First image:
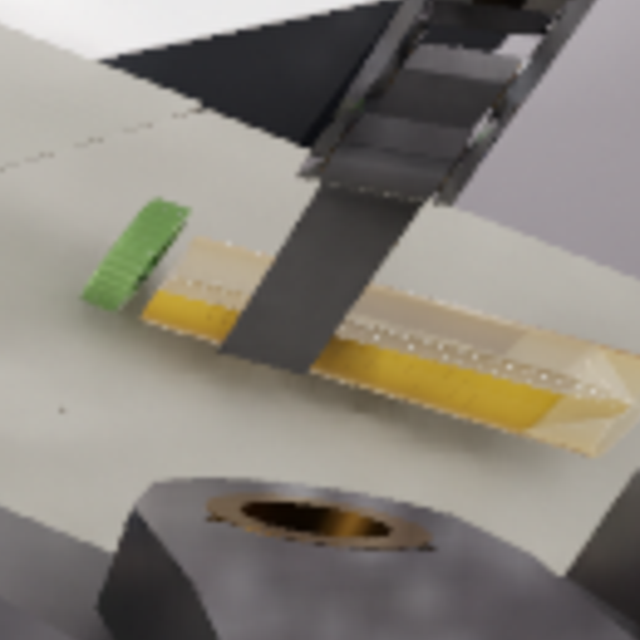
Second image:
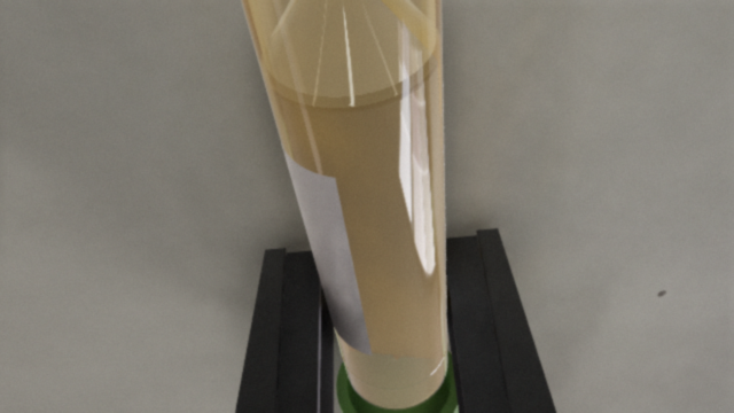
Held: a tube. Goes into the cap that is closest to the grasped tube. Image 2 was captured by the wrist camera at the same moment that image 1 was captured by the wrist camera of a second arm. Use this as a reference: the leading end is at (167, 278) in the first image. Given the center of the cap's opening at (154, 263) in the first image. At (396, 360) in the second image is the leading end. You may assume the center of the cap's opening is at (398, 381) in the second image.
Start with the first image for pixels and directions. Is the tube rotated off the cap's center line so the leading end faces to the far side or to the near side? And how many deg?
1° to the far side

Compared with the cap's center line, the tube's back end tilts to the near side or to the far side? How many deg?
1° to the near side

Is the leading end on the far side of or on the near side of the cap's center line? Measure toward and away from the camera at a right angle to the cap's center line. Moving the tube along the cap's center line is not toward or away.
Far side

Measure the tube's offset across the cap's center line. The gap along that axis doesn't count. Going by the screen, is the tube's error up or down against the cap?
The error is down on the screen.

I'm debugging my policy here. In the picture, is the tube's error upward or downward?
Downward
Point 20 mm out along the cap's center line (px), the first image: (221, 287)
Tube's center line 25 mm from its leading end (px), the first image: (256, 303)
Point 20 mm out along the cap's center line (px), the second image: (394, 340)
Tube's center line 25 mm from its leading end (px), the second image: (389, 312)
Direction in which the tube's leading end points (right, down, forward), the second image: [0.11, 0.65, 0.75]
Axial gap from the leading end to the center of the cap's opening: 6 mm
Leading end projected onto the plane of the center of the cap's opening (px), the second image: (397, 372)
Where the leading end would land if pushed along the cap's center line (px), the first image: (148, 271)
